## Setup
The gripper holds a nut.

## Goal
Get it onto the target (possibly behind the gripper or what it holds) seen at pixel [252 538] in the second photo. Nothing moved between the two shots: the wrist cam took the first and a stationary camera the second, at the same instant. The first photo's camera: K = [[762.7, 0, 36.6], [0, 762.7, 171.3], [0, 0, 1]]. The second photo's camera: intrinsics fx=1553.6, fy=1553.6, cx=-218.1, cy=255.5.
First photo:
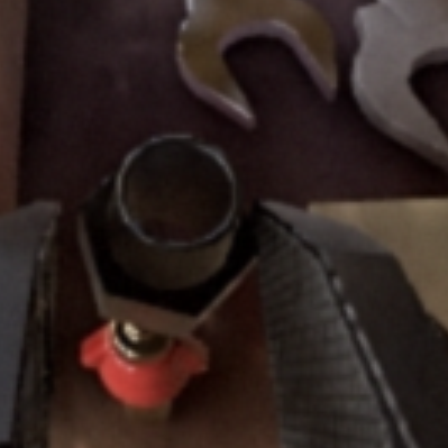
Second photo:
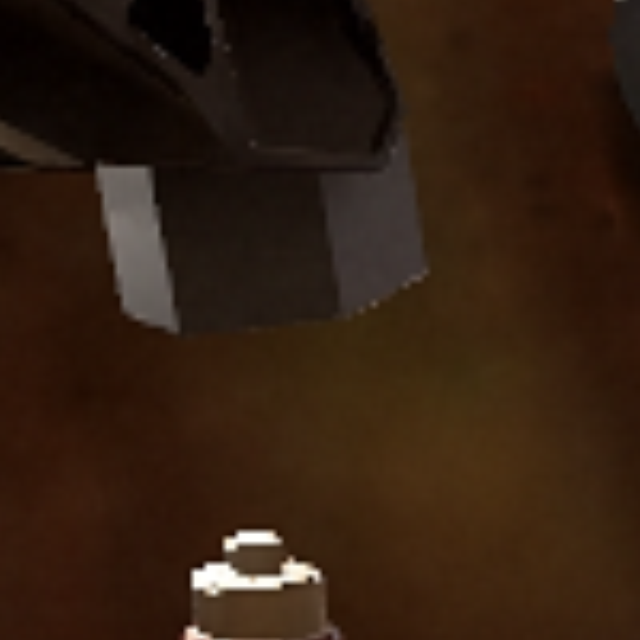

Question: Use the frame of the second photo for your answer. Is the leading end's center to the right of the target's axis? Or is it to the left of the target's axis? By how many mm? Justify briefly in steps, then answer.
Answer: Leading end at [270, 296], target at [252, 538]
Gap along the axis ≈ 20.9 mm
Pushed straight on, it lands at [292, 540]
Its miss has a component of 39.3 px right
Scale that way ≈ 12.16 px/mm
Offset = 39.3 / 12.16 = 3.2 mm
Answer: right, 3.2 mm

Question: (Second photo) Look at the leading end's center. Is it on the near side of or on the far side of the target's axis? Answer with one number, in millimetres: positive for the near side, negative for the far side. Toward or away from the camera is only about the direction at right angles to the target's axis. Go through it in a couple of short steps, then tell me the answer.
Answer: The second photo: leading end at [270, 296], target at [252, 538]
The first photo: leading end at [157, 260], target at [141, 320]
Let g be the gap along the axis, d the offset away from the second photo's camera, and s the offset to the right in the second photo
s ≈ 3.2 mm
In the second photo it looks 20.1 mm out along the axis: 0.98 g + 0.21 d = 20.1
In the first photo it looks 3.2 mm across the axis (right is positive): -0.76 d + 0.65 s = 3.2
Solving: g = 20.8 mm, d = -1.5 mm
Answer: +1.5

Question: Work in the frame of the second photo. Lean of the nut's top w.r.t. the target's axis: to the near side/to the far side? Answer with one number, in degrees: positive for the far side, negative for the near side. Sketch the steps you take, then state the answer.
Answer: If it were straight, the nut would be seen about 86° from end-on
It's seen about 77° from end-on
Its top leans 86 - 77 = 9° to the near side, so its leading end points to the far side
Answer: -9
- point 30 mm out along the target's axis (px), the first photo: [135, 244]
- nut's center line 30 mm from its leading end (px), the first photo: [180, 190]
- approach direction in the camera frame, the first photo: [0.14, 0.53, 0.84]
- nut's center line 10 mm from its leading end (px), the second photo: [250, 182]
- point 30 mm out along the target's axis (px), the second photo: [221, 193]
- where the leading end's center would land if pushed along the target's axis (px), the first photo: [158, 311]

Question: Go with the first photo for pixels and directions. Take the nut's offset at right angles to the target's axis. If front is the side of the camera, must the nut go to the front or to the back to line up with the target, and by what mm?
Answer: To the front, 1.6 mm.

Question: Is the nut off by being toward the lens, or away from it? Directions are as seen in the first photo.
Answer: Away from the lens, 1.6 mm.
